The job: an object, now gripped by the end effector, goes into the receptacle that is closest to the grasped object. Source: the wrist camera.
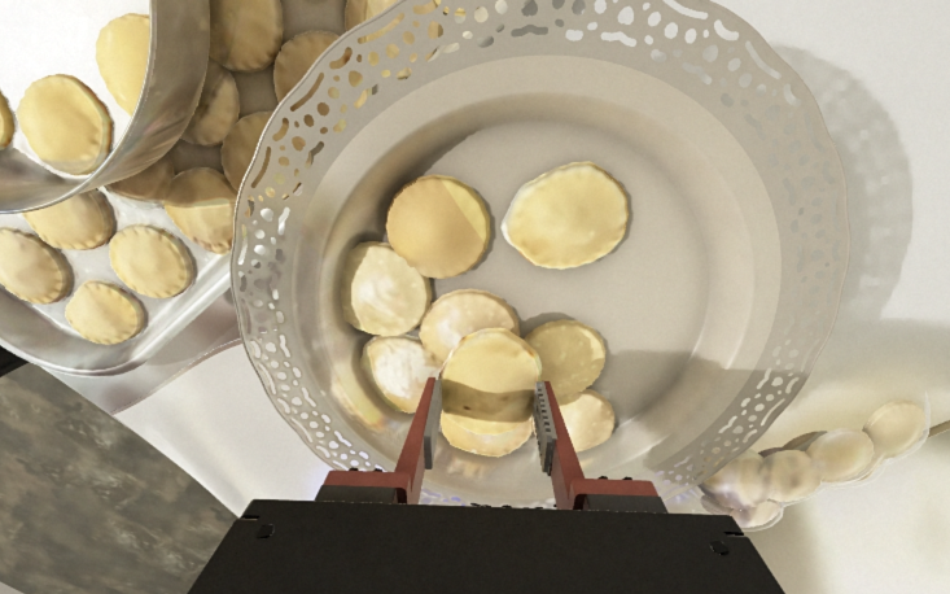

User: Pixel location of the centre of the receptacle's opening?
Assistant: (556, 325)

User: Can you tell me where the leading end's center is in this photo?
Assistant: (490, 383)

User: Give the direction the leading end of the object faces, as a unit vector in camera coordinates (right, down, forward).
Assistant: [0.01, -0.33, 0.94]

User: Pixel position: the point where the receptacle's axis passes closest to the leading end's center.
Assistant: (559, 334)

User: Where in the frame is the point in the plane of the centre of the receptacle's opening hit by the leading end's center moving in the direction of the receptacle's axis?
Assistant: (490, 372)

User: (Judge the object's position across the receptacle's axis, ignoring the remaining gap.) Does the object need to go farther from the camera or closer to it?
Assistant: Closer to the camera, by 23 mm.

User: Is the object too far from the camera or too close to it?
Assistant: Too far from the camera, by 23 mm.

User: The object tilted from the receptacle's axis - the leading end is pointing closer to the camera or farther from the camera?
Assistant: Farther
